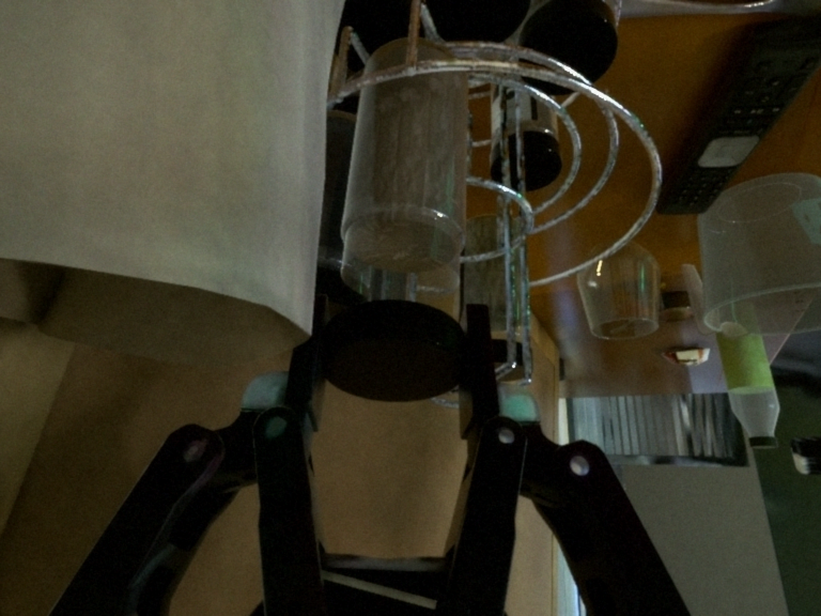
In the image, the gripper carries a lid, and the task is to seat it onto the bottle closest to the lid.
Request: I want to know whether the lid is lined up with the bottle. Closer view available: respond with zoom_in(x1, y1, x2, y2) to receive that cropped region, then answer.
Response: zoom_in(280, 180, 530, 430)
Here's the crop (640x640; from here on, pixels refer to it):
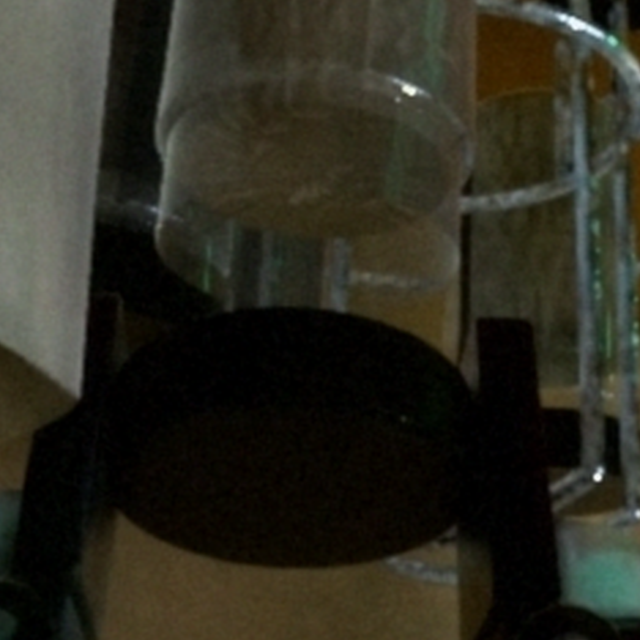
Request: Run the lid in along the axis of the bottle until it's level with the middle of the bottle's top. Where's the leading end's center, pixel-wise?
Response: [310, 189]
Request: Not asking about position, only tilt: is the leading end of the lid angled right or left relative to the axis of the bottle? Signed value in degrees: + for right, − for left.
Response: -2
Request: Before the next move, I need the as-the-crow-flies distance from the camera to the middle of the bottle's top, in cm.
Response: 15.8 cm
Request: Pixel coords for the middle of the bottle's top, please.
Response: [313, 178]
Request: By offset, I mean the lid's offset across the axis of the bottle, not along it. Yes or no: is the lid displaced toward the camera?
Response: No
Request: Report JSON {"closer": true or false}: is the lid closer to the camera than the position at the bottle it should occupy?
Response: {"closer": false}
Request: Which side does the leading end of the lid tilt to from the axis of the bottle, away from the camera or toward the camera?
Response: Away
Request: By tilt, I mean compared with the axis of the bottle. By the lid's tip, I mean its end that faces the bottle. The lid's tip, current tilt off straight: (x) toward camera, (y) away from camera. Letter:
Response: y
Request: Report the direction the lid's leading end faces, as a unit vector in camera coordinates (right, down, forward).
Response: [0.02, -0.82, 0.57]
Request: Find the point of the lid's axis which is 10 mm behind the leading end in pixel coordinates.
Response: [290, 480]
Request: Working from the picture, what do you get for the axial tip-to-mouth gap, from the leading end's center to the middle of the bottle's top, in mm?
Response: 31.7
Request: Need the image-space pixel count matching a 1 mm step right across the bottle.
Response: 7.4
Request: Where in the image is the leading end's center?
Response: [293, 409]
